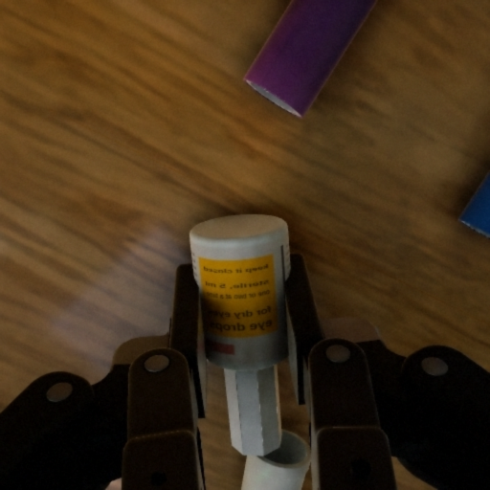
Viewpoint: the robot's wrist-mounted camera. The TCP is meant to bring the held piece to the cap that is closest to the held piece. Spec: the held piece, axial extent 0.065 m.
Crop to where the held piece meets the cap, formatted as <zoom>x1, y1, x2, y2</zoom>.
<zoom>170, 240, 420, 490</zoom>
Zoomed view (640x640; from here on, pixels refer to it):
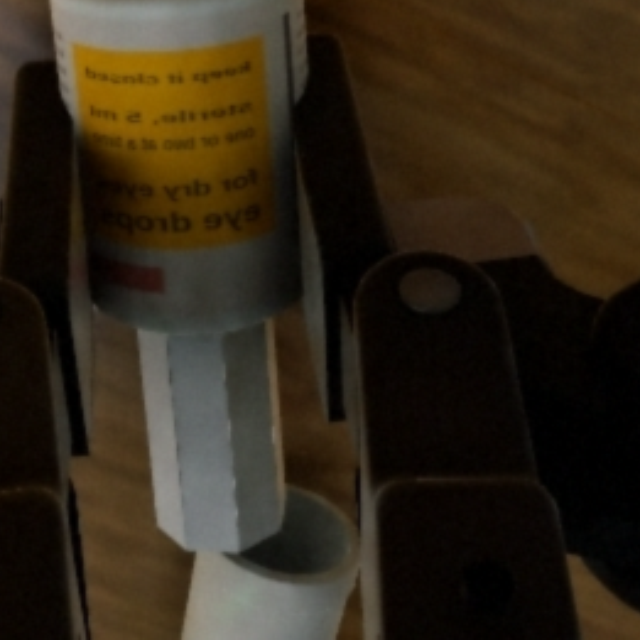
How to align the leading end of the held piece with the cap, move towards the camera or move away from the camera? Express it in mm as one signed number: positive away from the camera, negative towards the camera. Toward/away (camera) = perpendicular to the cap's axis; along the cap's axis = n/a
+7
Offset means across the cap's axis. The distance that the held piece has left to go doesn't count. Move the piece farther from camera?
Yes
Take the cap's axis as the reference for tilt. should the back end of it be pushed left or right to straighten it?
right
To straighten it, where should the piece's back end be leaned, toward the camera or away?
It should be leaned away from the camera.
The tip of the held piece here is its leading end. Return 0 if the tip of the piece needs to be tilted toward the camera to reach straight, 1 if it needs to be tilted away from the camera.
0
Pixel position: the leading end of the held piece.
(222, 511)
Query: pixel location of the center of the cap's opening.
(281, 528)
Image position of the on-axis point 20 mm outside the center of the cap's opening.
(316, 379)
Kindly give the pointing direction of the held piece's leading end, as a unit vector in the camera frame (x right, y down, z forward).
[0.08, 0.95, 0.29]
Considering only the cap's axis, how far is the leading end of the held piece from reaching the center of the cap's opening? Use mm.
4 mm
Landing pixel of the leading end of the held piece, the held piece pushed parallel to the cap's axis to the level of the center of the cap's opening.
(214, 545)
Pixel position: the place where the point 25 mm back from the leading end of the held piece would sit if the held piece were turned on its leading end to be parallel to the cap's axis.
(265, 315)
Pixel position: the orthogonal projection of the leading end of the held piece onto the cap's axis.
(289, 496)
